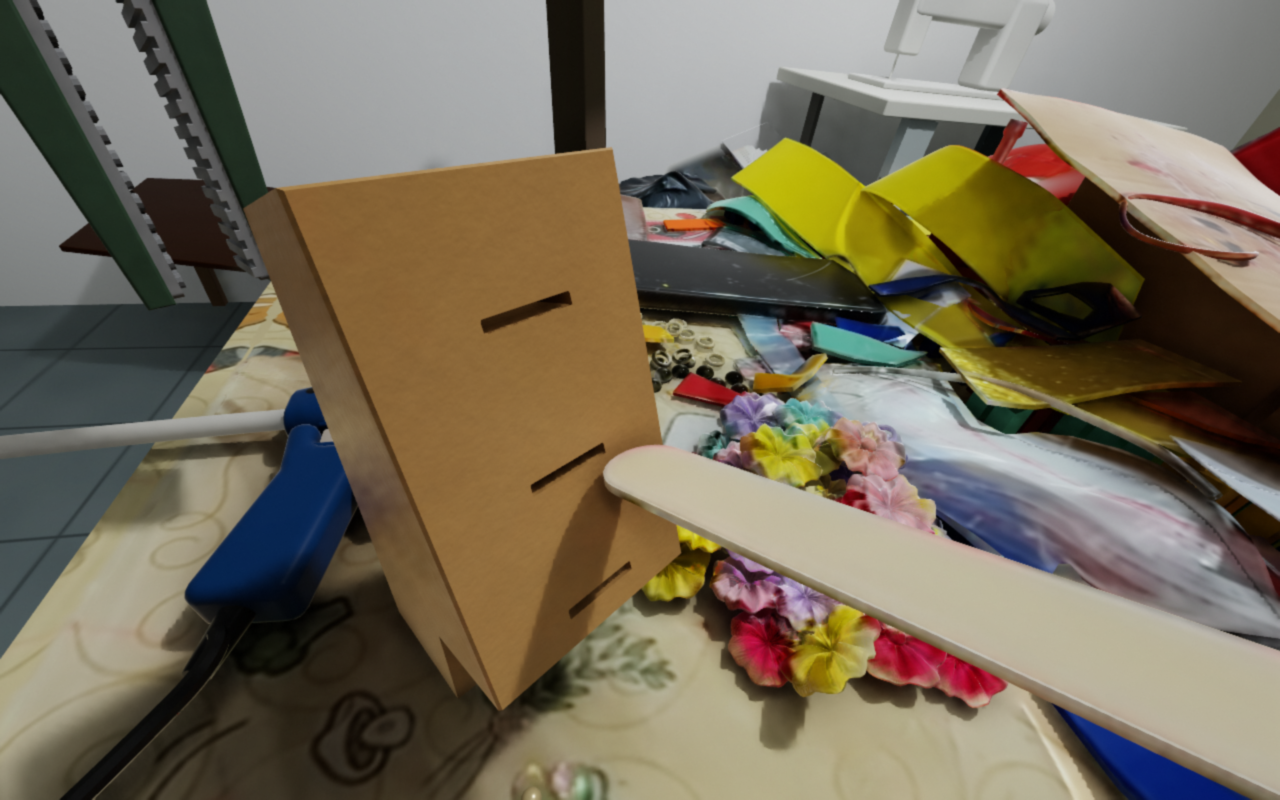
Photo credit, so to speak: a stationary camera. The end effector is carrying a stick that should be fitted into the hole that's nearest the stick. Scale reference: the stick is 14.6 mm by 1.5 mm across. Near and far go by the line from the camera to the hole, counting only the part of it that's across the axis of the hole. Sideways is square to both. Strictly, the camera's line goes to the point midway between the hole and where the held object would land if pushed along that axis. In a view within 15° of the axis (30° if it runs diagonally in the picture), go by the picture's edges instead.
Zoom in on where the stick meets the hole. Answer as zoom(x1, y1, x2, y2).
zoom(450, 260, 930, 740)
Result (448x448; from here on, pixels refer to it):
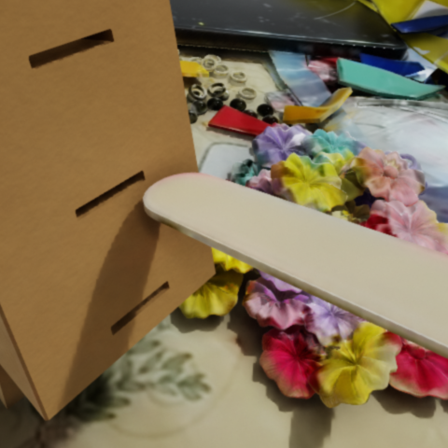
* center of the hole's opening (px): [112, 194]
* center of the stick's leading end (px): [157, 184]
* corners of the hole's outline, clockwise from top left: [74, 210], [143, 169], [145, 179], [77, 221]
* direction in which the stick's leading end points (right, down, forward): [-0.69, -0.18, 0.70]
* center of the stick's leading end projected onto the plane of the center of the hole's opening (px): [150, 182]
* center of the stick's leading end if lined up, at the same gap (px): [118, 197]

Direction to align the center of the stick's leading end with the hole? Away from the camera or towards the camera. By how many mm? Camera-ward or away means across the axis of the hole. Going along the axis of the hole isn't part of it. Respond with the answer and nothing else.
8 mm towards

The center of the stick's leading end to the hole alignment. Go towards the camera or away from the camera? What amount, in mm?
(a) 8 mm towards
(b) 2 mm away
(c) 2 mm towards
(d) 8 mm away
a

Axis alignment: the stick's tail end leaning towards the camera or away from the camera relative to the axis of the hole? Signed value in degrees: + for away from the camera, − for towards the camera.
-0.2
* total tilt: 0.2 deg
